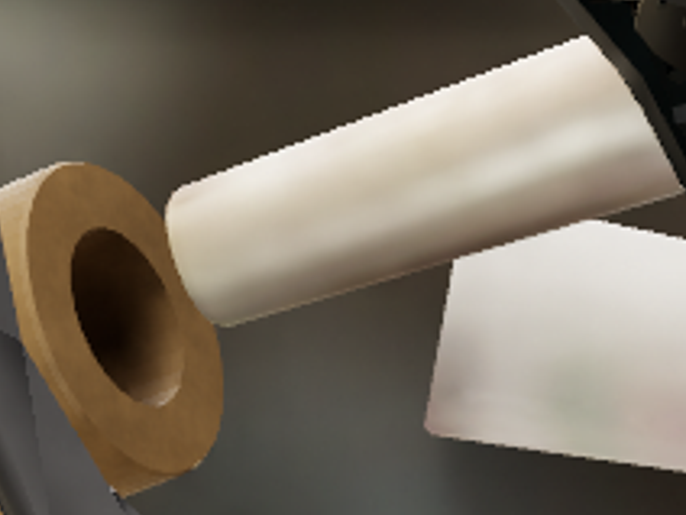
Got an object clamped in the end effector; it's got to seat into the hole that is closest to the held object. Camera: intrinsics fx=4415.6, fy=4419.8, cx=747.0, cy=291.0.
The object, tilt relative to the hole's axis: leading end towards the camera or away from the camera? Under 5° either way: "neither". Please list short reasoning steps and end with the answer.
If it were straight, the object would be seen about 61° from end-on
It's seen about 74° from end-on
Its rear end leans 74 - 61 = 13° away from the camera, so its leading end points towards the camera
Final answer: towards
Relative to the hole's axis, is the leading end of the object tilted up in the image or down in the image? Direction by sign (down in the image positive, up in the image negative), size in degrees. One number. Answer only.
-4
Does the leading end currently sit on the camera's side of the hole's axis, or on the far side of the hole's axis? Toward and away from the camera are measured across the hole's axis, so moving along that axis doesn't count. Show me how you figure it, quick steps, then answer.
Leading end at [194, 260], hole at [127, 316]
Gap along the axis ≈ 6.6 mm
Pushed straight in, it lands at [135, 284]
Its miss has a component of 19.4 px away from the camera
Scale that way ≈ 5.48 px/mm
Offset = 19.4 / 5.48 = 3.5 mm
Final answer: far side
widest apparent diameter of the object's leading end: 147 px
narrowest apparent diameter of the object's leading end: 42 px
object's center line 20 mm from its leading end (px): [398, 192]
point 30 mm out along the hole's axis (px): [405, 203]
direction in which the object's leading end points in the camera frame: [-0.94, 0.31, 0.17]
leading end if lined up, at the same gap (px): [187, 292]
